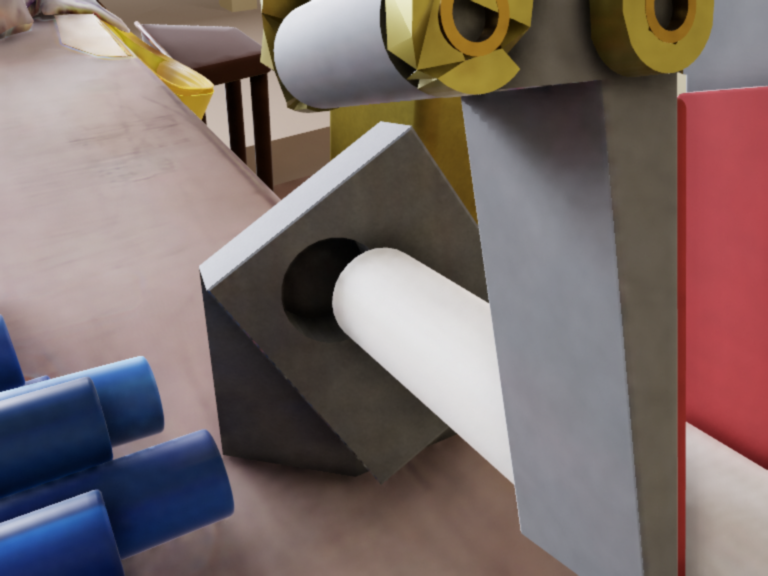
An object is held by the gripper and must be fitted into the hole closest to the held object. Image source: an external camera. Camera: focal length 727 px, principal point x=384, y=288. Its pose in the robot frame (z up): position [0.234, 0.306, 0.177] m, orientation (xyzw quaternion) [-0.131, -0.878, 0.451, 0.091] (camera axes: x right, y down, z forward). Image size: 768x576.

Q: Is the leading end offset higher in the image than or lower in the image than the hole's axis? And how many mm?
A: 0 mm
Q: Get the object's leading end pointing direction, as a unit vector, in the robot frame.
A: [0.17, -0.96, -0.21]
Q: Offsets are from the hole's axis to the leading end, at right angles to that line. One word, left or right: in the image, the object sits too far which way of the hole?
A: right
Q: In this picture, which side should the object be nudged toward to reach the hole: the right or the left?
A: It should be nudged toward the left.
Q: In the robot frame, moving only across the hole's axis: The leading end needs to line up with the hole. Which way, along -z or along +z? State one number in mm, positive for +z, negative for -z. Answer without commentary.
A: 0
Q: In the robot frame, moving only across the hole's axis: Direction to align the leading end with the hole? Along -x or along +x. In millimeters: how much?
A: 8 mm +x
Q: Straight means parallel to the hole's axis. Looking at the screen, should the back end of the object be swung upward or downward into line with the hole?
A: upward
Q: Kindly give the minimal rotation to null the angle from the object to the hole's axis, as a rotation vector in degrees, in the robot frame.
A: [7, 3, -9]
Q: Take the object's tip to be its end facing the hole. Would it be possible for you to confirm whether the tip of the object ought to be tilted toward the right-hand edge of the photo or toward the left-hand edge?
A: It ought to be tilted toward the right-hand edge.
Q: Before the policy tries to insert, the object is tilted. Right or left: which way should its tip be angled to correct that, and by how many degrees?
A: Right, 10.4 degrees
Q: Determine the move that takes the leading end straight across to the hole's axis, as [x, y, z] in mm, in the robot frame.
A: [8.4, -0.1, 0.4]
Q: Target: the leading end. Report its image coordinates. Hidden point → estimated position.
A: x=375, y=293
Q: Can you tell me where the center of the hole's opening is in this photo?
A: x=335, y=291
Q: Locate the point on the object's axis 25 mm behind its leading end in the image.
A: x=431, y=334
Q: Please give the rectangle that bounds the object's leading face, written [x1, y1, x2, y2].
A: [330, 246, 418, 338]
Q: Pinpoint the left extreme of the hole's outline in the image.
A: x=281, y=295
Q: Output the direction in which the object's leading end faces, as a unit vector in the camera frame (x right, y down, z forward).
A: [-0.47, -0.34, 0.81]
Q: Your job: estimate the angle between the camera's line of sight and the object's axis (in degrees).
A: 35.3
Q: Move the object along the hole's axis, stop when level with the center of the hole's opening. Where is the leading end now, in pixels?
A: x=368, y=287
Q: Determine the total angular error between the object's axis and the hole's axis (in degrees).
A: 12.2
